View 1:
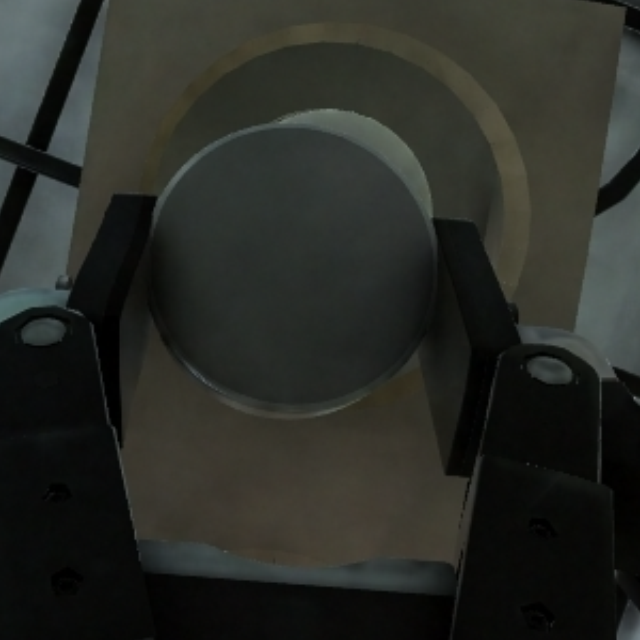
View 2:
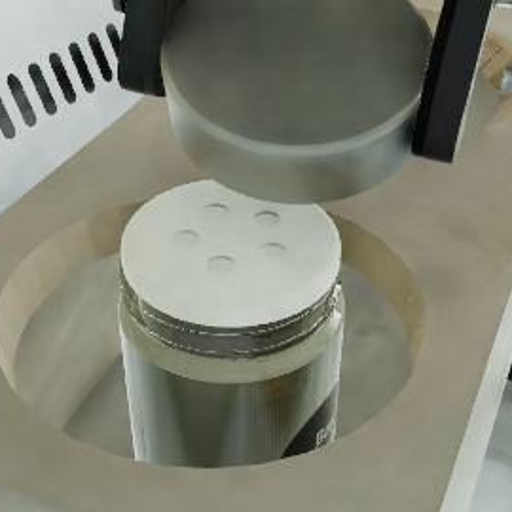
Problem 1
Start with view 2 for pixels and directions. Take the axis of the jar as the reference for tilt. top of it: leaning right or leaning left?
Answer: left
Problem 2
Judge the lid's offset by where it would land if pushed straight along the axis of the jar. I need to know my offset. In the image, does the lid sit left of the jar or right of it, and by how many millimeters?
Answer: Right of it, 11.9 mm
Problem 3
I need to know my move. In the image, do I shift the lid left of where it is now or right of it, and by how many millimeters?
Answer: Left of it, 11.9 mm
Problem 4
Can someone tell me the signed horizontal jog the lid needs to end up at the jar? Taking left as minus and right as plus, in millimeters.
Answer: -11.9 mm
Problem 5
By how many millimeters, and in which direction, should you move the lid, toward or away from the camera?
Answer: 8.1 mm toward the camera
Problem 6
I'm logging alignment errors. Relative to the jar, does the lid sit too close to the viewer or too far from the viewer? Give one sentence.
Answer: It sits too far from the viewer.
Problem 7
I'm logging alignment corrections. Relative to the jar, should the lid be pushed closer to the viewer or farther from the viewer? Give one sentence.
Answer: It should be pushed closer to the viewer.
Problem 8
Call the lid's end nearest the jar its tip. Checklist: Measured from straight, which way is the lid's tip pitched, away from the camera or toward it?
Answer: The tip is pitched 16° away from the camera.
